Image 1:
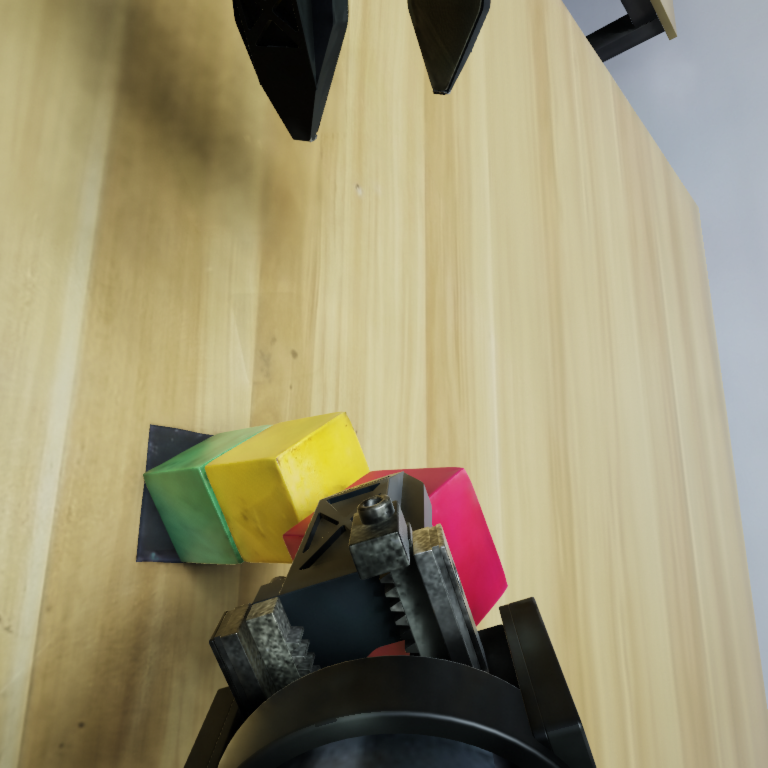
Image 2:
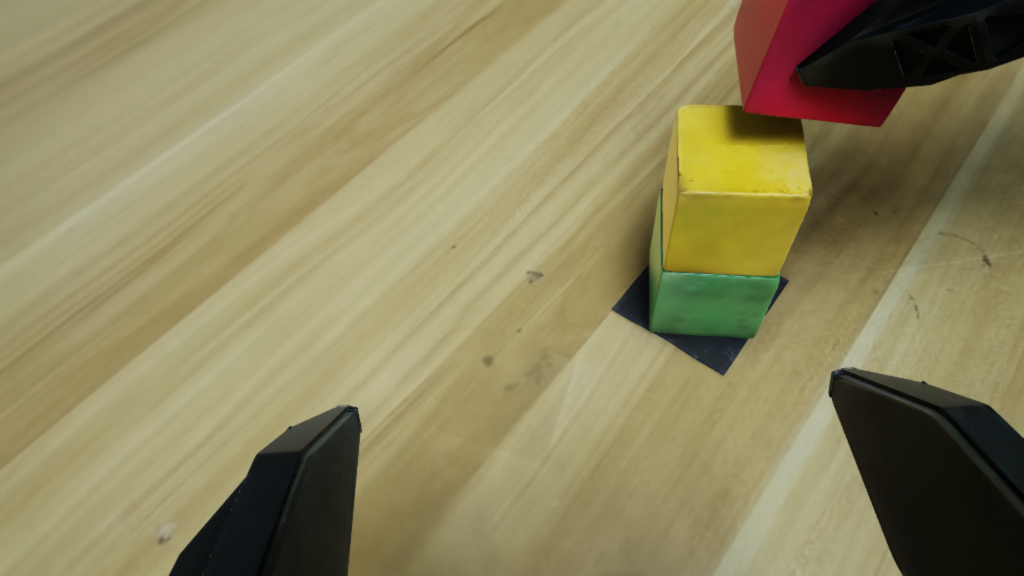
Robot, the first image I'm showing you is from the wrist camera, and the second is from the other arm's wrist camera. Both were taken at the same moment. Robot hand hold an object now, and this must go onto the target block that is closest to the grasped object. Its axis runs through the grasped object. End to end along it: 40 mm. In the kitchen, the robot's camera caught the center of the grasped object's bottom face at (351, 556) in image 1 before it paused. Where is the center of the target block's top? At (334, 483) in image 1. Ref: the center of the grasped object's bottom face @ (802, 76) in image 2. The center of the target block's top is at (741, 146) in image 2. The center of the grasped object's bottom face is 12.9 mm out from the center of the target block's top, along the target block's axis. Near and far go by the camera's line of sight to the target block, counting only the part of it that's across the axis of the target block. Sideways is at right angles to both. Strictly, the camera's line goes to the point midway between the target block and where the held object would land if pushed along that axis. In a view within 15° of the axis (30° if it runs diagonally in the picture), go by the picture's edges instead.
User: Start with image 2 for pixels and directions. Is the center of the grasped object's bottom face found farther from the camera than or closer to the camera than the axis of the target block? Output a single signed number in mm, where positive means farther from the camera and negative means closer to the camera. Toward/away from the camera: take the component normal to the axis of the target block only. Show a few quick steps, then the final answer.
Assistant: Image 2: leading end at (802, 76), target block at (741, 146)
Image 1: leading end at (351, 556), target block at (334, 483)
Let g be the gap along the axis, d the offset away from image 2's camera, and s the offset to the right in image 2
s ≈ 10.4 mm
In image 2 it looks 23.6 mm out along the axis: 0.74 g + 0.67 d - 0.02 s = 23.6
In image 1 it looks 22.4 mm across the axis (down is positive): 0.99 d + 0.14 s = 22.4
Solving: g = 13.0 mm, d = 21.2 mm
So: 21.2
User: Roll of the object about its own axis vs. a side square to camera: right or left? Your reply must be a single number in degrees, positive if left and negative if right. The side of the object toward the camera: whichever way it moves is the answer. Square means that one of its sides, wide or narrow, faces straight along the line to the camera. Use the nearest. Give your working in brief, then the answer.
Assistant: Across its leading end, its midline runs from (736, 69) to (867, 83)
Square to the camera, that would run from (739, 53) to (867, 100)
So it's rolled about 23° right
So: -23
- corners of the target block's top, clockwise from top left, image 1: (272, 457), (347, 408), (385, 505), (319, 567)
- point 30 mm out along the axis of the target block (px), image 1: (403, 478)
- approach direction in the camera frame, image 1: [-0.76, 0.16, 0.63]
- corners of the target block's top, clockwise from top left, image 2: (674, 102), (799, 105), (817, 197), (679, 192)
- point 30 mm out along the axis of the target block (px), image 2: (765, 64)
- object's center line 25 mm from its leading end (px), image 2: (838, 0)
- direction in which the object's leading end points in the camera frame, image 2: [-0.05, 0.56, 0.82]
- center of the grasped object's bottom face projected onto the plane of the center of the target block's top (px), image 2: (790, 110)
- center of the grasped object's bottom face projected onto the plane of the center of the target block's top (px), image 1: (322, 555)
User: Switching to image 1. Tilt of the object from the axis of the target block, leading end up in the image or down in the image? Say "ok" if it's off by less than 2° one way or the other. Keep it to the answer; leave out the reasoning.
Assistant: up
